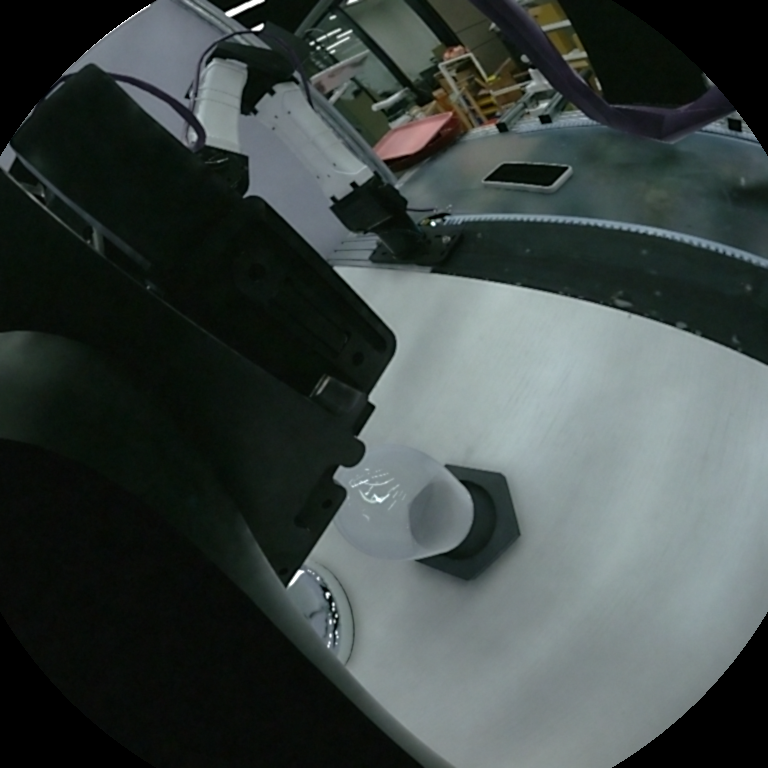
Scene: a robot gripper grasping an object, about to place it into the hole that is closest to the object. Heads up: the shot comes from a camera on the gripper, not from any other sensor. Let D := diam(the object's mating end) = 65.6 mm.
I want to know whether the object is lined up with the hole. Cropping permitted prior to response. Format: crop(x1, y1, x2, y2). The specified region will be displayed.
crop(280, 390, 500, 610)
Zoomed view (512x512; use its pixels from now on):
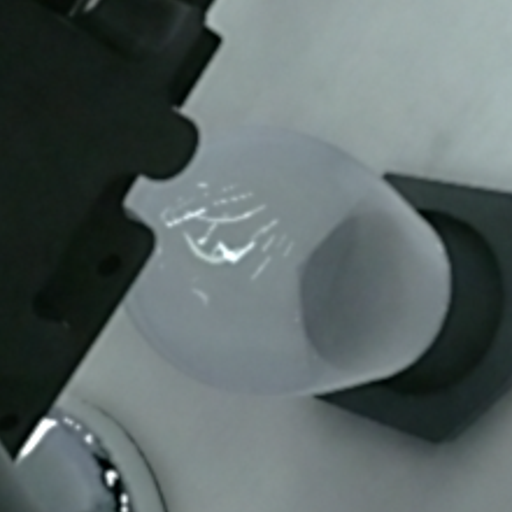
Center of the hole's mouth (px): (411, 301)
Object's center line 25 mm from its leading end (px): (329, 280)
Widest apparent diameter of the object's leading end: 177 px
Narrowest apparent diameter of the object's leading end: 151 px
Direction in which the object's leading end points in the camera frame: [0.63, 0.47, 0.62]
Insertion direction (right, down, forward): [0.60, 0.46, 0.66]
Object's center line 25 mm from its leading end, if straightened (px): (331, 281)
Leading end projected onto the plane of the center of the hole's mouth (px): (377, 293)
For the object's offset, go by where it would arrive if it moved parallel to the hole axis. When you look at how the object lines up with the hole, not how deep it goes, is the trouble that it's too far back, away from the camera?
Yes
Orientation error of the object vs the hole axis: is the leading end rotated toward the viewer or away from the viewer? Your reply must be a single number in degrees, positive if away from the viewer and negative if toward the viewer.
-3
